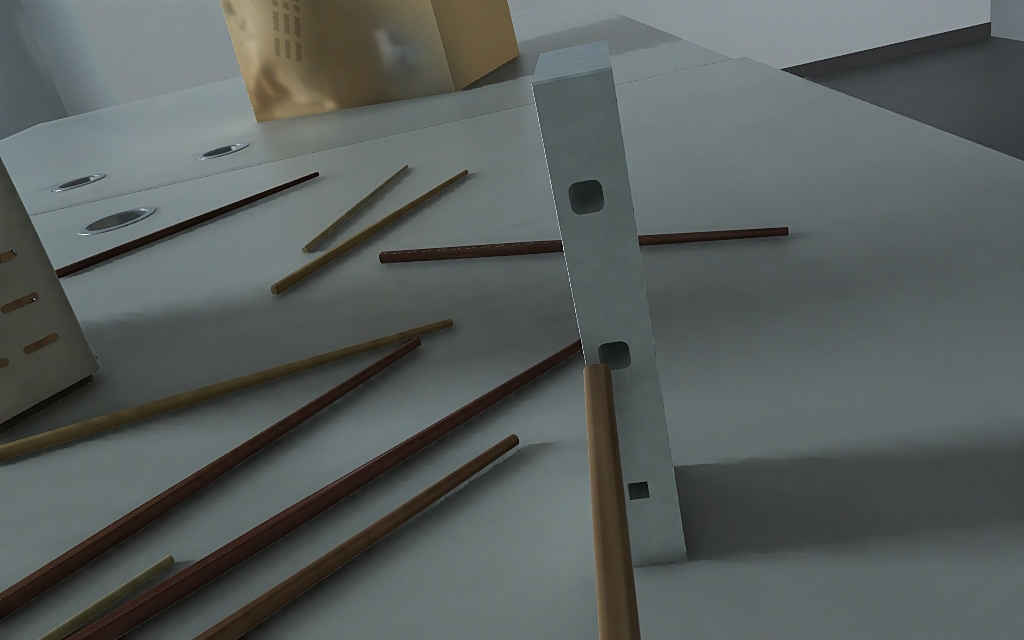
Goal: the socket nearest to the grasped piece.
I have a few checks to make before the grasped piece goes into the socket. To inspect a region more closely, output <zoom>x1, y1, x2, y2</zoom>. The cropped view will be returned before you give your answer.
<zoom>540, 280, 690, 430</zoom>
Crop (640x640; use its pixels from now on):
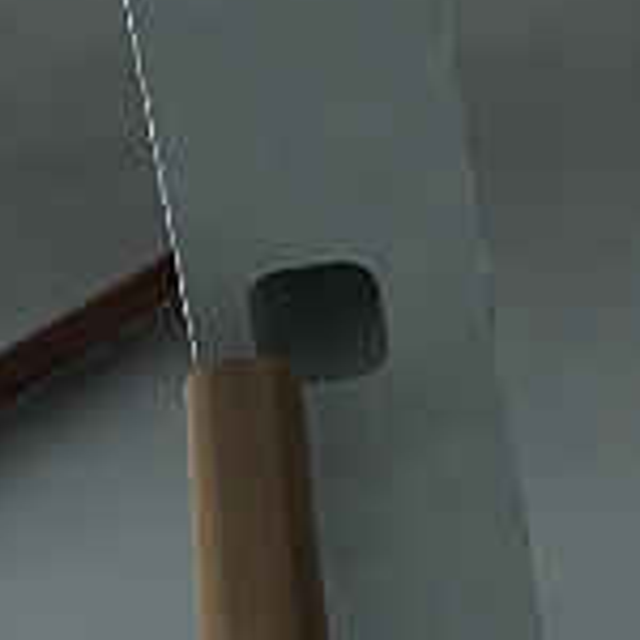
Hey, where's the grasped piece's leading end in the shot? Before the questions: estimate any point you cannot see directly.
(246, 399)
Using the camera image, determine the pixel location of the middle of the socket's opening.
(318, 324)
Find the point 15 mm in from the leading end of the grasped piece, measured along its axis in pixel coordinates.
(258, 548)
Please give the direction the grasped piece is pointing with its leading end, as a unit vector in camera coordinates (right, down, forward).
[0.04, -0.49, 0.87]
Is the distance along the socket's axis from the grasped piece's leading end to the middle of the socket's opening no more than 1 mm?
No
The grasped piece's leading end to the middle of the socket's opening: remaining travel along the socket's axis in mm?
6 mm
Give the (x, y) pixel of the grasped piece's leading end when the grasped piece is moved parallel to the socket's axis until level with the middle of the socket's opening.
(244, 351)
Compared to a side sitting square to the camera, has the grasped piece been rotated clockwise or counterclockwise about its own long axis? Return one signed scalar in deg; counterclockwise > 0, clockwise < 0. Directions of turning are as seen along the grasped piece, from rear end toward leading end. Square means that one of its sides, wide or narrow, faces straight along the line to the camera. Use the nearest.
+3
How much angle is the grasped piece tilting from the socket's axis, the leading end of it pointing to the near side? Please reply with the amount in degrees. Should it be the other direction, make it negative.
+4
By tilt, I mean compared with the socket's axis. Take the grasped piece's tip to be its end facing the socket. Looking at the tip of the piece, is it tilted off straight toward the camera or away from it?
Toward
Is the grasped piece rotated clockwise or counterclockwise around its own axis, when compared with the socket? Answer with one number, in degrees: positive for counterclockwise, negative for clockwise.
-2
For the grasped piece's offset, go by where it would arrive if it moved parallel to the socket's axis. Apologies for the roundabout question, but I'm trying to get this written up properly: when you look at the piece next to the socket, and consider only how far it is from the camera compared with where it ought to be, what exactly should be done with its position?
Move it closer to the camera
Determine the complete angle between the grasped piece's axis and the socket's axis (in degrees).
4°
